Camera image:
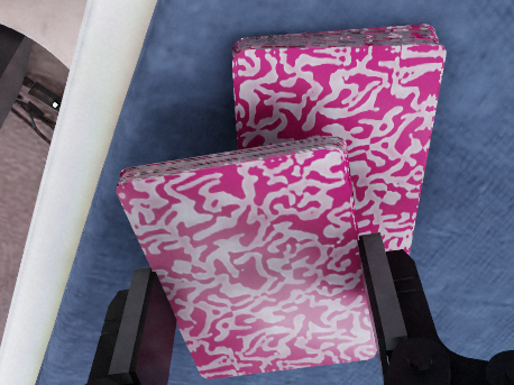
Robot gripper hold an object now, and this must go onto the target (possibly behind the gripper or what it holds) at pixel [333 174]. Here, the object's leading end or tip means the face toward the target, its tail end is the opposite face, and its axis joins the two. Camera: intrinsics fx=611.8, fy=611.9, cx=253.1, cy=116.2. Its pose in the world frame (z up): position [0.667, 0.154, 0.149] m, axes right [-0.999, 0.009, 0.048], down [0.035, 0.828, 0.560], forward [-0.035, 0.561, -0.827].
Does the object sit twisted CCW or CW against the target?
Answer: It sits twisted 11.0° CCW.
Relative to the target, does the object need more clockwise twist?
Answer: Yes.
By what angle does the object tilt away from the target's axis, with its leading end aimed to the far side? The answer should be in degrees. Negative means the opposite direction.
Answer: -0.3
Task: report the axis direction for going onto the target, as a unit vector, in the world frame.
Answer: [0.00, 0.00, -1.00]
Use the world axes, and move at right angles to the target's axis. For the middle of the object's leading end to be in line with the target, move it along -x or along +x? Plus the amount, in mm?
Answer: 23.6 mm -x
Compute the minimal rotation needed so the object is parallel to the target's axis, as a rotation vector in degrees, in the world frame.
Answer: [1, -3, 0]
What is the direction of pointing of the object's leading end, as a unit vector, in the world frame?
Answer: [-0.05, -0.01, -1.00]
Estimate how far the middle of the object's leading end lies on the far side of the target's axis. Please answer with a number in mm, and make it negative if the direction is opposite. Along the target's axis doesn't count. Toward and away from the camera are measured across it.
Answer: 10.7
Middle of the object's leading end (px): [262, 267]
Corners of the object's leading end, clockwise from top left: [115, 168], [344, 131], [376, 346], [202, 366]
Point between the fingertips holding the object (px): [262, 280]
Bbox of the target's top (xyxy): [234, 43, 450, 275]
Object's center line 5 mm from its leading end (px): [262, 281]
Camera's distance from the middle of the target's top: 19.2 cm
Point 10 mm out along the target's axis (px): [338, 195]
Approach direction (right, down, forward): [-0.05, -0.56, 0.83]
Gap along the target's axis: 23.7 mm
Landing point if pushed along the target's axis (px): [257, 211]
